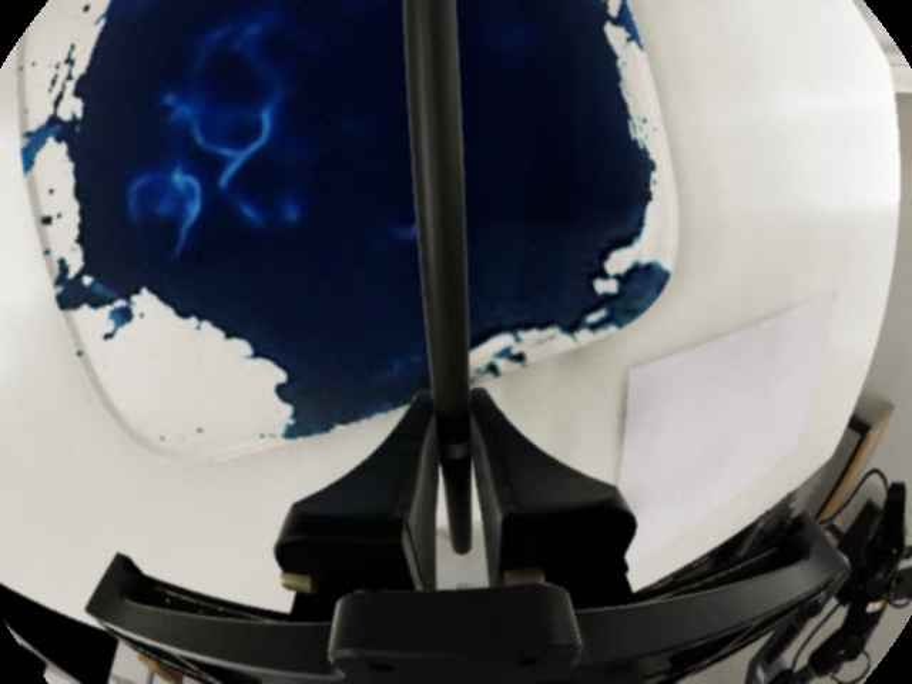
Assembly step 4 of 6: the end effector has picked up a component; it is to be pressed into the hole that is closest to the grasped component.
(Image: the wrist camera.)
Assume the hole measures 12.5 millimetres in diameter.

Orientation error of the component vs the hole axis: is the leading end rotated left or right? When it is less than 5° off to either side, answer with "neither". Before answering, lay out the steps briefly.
Leading end at (462, 551)
50 mm back along its center line: (456, 461)
If it were straight, that would be at (458, 459)
The difference has a component of 2.1 px left
At about 3.2 px/mm, that's 2.1 / 3.2 = 0.7 mm
Its back end leans asin(0.7 / 50) = 1° that way, so its leading end points right
Final answer: neither
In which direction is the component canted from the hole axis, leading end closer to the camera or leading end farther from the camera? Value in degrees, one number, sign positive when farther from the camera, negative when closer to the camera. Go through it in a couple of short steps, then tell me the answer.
Leading end at (462, 551)
50 mm back along its center line: (456, 461)
If it were straight, that would be at (458, 459)
The difference has a component of 1.4 px closer to the camera
At about 2.04 px/mm, that's 1.4 / 2.04 = 0.7 mm
Its back end leans asin(0.7 / 50) = 1° that way, so its leading end points farther from the camera
Final answer: 1
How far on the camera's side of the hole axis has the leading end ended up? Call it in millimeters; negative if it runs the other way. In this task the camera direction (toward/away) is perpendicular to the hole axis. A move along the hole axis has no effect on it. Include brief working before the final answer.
Leading end at (462, 551), hole at (465, 593)
Gap along the axis ≈ 32.7 mm
Pushed straight in, it lands at (464, 589)
Its miss has a component of 4.4 px farther from the camera
Scale that way ≈ 1.77 px/mm
Offset = 4.4 / 1.77 = 2.5 mm
Final answer: -2.5
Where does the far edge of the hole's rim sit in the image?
(464, 582)
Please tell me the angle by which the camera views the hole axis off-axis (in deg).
29°
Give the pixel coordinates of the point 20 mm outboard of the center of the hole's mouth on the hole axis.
(464, 572)
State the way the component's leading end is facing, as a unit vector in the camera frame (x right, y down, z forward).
[0.05, 0.92, 0.39]
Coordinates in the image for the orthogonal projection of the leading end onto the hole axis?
(463, 556)
